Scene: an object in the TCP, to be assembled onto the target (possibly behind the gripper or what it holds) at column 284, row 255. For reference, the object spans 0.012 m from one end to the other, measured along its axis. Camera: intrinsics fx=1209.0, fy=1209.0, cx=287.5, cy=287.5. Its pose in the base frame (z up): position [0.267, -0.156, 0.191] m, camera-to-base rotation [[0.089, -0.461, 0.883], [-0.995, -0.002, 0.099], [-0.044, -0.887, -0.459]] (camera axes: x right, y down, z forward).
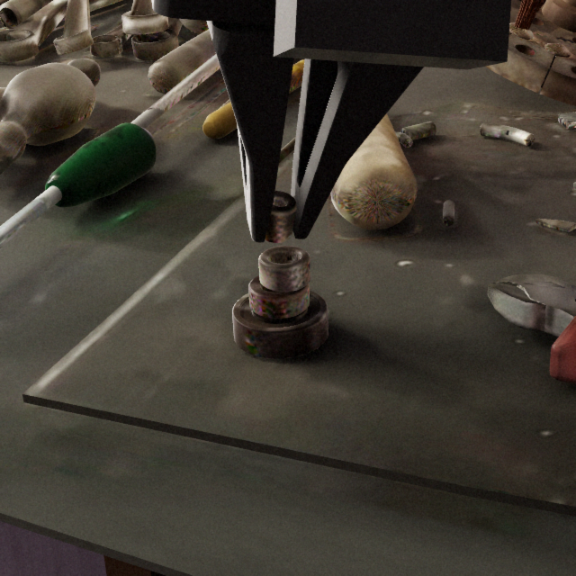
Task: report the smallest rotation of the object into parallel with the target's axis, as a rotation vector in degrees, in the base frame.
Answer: [-12, 13, 0]
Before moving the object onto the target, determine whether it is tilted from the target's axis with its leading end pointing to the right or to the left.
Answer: left
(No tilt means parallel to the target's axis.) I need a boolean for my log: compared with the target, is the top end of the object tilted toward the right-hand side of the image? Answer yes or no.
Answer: yes
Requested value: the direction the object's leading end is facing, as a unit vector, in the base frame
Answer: [0.22, 0.20, -0.96]
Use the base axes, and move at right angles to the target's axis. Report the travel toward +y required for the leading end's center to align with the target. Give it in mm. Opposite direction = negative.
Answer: -2.7
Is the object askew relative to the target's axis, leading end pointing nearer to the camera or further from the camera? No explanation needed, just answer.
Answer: further
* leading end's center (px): (274, 232)
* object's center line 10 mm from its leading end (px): (278, 207)
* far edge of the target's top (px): (283, 244)
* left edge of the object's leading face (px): (255, 231)
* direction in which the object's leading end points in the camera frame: [-0.14, 0.75, 0.65]
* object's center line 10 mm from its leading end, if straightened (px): (272, 202)
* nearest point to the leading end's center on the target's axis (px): (282, 232)
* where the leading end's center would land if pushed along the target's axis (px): (275, 256)
